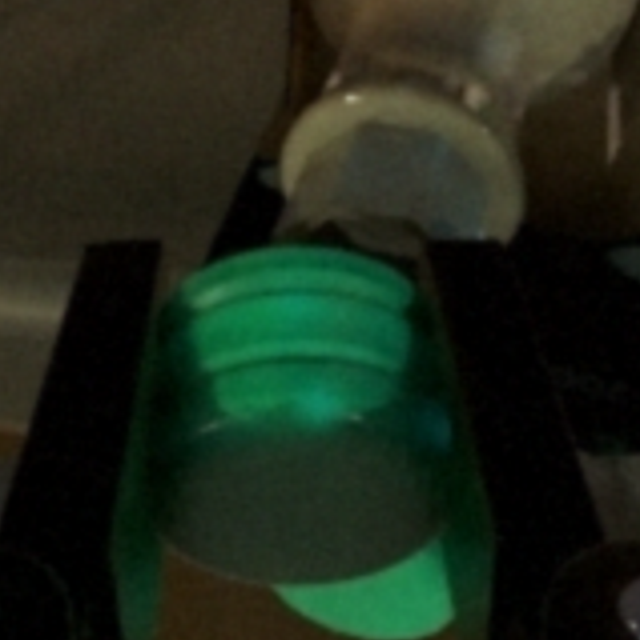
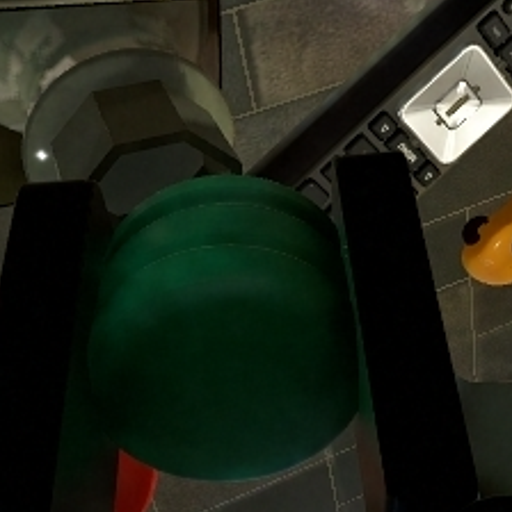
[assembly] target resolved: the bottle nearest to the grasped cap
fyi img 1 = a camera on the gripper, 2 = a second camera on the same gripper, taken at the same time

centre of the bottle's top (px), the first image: (367, 285)
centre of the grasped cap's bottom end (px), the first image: (295, 342)
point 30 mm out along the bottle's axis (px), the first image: (281, 556)
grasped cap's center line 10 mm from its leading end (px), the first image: (296, 437)
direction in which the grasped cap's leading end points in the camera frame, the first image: [0.01, -0.64, 0.77]
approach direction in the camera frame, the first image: [0.28, -0.59, 0.75]
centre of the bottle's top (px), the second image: (162, 212)
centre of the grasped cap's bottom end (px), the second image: (227, 276)
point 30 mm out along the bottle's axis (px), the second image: (244, 398)
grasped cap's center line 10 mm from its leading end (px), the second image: (229, 340)
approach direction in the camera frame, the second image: [-0.37, -0.49, 0.79]
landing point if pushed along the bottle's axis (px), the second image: (199, 221)
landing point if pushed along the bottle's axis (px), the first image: (326, 260)
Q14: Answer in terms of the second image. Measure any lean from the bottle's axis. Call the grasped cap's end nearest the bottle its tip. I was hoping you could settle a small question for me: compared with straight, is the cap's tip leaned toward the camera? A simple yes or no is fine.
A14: No
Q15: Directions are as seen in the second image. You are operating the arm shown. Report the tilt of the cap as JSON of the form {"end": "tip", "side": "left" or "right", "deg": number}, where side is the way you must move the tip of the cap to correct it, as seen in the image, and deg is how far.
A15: {"end": "tip", "side": "left", "deg": 15}
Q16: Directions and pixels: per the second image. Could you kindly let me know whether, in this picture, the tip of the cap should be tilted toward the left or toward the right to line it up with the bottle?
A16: The tip should be tilted toward the left.
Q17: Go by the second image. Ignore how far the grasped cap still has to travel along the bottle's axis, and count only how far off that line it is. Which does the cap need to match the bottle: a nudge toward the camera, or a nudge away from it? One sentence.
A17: It needs a nudge toward the camera.
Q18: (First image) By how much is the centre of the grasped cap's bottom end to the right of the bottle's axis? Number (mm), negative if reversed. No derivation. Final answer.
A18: -4.5
